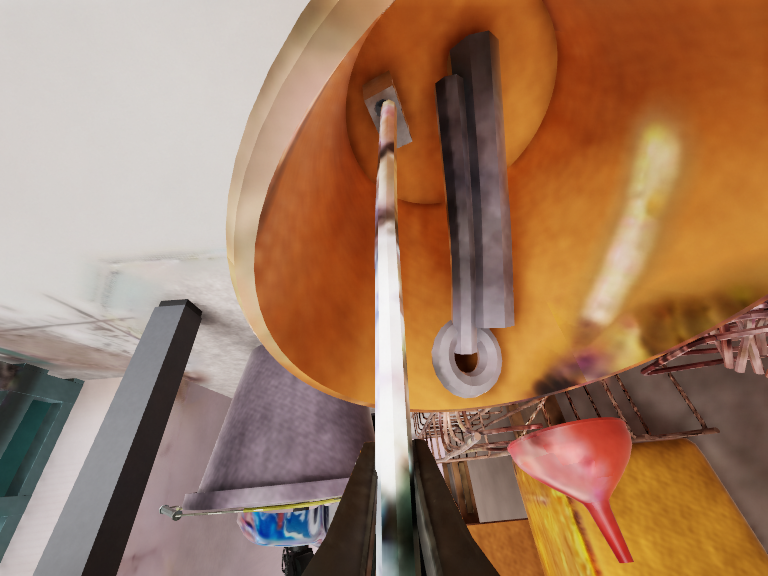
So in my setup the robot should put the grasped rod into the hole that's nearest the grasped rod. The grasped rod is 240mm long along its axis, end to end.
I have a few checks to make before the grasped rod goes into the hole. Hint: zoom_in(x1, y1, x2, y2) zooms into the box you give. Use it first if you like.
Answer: zoom_in(350, 60, 450, 160)
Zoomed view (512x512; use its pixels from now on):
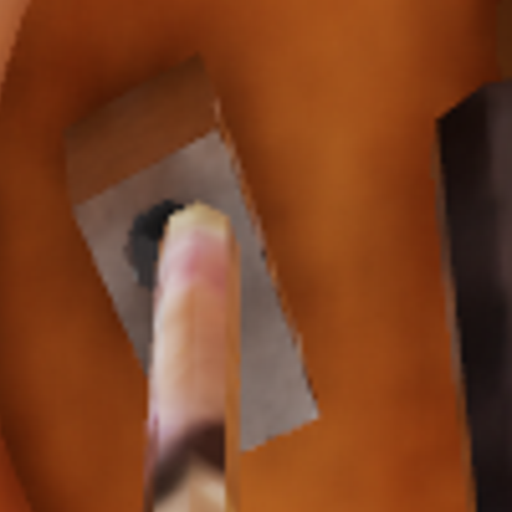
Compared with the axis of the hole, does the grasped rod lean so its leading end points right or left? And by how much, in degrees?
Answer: right, 5°
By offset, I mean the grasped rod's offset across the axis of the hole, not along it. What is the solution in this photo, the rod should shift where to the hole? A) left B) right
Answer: A
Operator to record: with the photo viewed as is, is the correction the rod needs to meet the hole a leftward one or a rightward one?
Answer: Leftward
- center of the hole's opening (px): (168, 249)
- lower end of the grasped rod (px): (198, 247)
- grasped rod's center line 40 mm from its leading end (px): (203, 419)
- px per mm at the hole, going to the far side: 8.4
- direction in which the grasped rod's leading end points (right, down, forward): [0.00, -0.85, 0.53]
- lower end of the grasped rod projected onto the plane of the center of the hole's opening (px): (197, 242)
